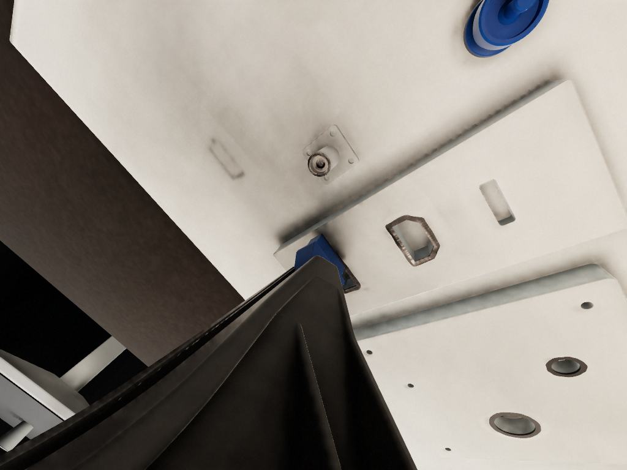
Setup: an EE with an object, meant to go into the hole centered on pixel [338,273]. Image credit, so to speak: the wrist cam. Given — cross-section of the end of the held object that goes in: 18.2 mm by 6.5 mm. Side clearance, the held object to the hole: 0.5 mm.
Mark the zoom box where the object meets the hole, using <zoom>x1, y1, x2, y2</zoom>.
<zoom>230, 180, 380, 330</zoom>
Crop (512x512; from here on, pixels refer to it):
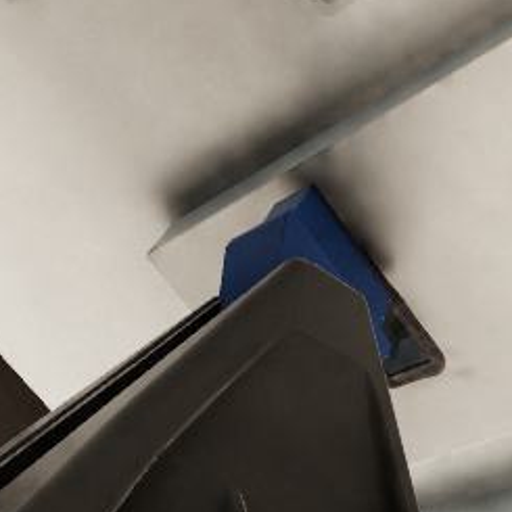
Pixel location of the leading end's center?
[334, 248]
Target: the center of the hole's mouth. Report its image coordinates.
[370, 319]
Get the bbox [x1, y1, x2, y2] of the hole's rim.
[308, 255, 432, 378]
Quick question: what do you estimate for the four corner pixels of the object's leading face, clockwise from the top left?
[274, 203], [313, 182], [393, 293], [353, 310]
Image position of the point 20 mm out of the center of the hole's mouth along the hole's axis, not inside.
[333, 419]
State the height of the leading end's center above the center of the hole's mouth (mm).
2.5 mm
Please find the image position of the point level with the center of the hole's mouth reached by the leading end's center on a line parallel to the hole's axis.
[339, 238]
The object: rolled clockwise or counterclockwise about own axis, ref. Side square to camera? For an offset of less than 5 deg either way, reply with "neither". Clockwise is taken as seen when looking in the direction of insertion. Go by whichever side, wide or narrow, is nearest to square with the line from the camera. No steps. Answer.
clockwise
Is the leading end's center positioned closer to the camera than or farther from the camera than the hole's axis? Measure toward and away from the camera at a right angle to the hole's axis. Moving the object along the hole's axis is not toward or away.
closer
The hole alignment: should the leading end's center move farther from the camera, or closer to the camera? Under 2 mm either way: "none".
farther
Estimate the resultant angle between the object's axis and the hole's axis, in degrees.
1 deg
